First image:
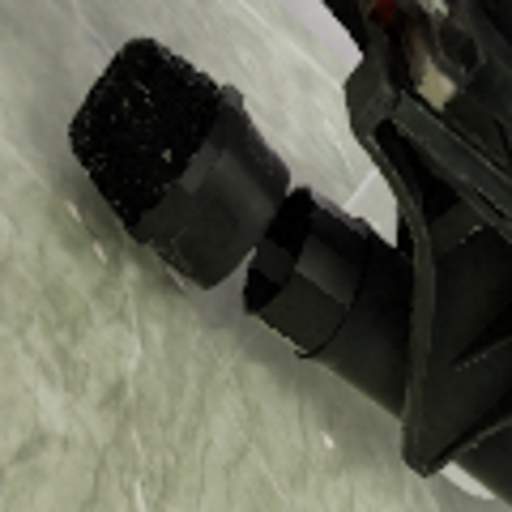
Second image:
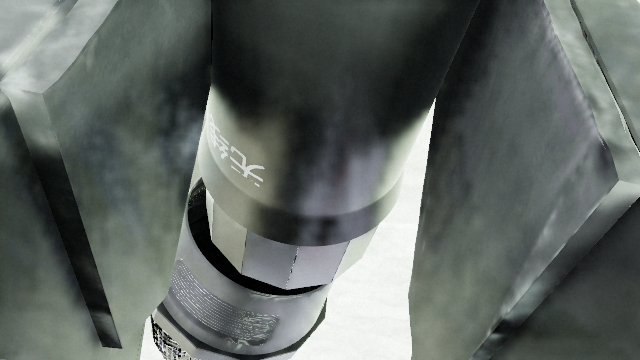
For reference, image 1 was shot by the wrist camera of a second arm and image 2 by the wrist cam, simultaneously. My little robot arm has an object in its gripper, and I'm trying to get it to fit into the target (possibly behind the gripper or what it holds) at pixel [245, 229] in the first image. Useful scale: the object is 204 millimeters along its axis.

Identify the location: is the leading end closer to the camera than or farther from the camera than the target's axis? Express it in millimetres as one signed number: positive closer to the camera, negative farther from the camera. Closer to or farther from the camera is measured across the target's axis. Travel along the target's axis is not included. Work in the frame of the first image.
3.6
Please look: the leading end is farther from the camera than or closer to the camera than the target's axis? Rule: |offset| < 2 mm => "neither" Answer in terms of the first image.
Closer
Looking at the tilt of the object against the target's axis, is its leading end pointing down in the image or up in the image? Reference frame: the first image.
Down
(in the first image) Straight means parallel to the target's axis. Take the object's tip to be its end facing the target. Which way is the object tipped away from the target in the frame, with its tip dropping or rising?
dropping
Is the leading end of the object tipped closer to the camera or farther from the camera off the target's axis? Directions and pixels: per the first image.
Closer
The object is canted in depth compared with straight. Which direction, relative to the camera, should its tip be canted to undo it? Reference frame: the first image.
Away from the camera
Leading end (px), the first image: (276, 249)
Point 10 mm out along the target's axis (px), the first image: (269, 255)
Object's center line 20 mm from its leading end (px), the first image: (328, 286)
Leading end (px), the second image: (290, 213)
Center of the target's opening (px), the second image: (269, 223)
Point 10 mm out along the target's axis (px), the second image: (283, 198)
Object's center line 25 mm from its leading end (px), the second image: (306, 143)
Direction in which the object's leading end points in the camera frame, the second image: [-0.16, 0.58, 0.80]
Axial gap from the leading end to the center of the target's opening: 9.9 mm
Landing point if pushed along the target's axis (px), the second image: (276, 237)
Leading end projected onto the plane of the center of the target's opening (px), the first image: (252, 224)
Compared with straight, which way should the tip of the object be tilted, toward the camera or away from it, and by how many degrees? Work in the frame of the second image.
Toward the camera, 11°
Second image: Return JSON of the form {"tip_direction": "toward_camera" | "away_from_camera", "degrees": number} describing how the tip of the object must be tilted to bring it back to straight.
{"tip_direction": "toward_camera", "degrees": 11}
